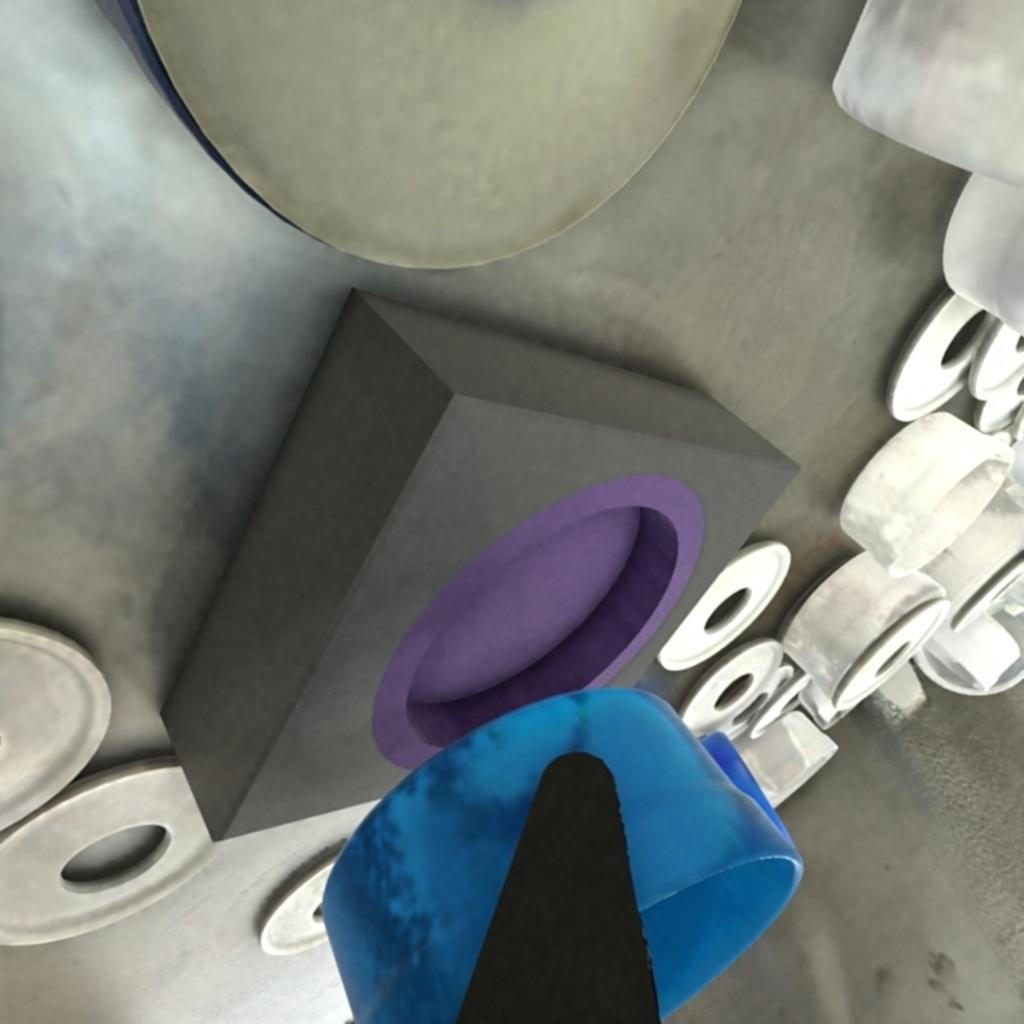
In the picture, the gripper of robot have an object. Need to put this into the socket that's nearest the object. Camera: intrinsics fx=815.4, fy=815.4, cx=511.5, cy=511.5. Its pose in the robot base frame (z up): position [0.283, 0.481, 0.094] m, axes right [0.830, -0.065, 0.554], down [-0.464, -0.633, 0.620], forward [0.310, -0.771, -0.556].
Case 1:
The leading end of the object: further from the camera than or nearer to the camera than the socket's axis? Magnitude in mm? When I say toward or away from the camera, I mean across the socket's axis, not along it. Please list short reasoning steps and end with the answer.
Leading end at (506, 812), socket at (551, 635)
Gap along the axis ≈ 26.5 mm
Pushed straight in, it lands at (417, 679)
Its miss has a component of 47.3 px nearer to the camera
Scale that way ≈ 2.62 px/mm
Offset = 47.3 / 2.62 = 18.1 mm
=> 18.1 mm nearer
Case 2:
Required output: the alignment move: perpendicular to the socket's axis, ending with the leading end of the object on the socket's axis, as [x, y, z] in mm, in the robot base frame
[26.5, -12.3, 0.0]
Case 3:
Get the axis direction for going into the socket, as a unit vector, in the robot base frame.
[0.00, 0.00, -1.00]
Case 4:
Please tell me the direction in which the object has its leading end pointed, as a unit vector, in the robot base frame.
[0.10, -0.08, -0.99]
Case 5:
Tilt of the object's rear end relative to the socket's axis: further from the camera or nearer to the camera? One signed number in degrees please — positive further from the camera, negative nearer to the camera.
-6
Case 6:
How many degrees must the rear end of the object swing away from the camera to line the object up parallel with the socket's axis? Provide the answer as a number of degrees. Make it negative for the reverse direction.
6
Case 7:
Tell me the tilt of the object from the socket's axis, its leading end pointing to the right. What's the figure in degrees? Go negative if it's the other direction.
4
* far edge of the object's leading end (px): (556, 860)
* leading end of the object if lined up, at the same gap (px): (643, 746)
